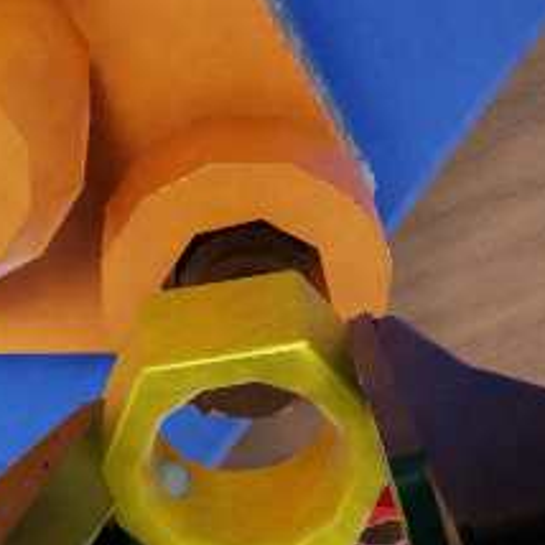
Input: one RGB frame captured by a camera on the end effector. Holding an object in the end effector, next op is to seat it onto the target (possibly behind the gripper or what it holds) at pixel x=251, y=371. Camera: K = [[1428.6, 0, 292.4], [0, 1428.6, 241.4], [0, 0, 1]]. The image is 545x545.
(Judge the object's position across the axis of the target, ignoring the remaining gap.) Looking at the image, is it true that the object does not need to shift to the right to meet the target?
No

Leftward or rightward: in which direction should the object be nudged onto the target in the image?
Rightward

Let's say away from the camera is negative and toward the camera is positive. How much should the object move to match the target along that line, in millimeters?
-13.5 mm

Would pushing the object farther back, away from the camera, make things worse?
No

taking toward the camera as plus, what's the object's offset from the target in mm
+13.5 mm
